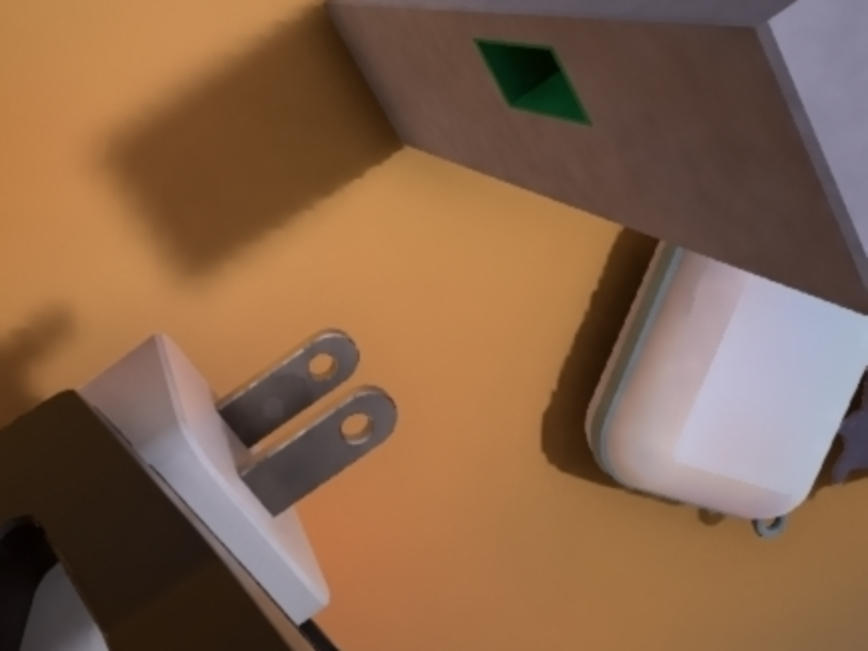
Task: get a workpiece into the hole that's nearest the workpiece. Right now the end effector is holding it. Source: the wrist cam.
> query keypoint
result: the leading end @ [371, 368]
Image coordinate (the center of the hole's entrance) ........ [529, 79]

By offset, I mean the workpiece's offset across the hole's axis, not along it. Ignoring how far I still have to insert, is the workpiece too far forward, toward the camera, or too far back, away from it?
It's too far forward.
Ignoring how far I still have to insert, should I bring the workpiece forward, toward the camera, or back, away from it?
I should bring it back.
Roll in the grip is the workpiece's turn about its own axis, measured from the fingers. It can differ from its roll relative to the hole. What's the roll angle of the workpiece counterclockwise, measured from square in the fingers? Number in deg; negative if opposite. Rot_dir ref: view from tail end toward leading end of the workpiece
12
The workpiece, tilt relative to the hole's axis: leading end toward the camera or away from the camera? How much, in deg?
Toward, 7°
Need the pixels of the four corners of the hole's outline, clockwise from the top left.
[477, 41], [550, 49], [586, 121], [510, 104]
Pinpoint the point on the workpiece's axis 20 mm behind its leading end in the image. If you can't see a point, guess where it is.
[212, 479]
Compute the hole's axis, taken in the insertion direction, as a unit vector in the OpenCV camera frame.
[0.82, -0.56, 0.06]
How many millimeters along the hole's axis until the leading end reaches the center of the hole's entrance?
33.6 mm
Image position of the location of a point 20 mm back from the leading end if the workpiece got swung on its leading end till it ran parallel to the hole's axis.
[209, 482]
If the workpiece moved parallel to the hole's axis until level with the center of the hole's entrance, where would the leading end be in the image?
[636, 182]
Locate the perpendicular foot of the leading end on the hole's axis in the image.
[281, 250]
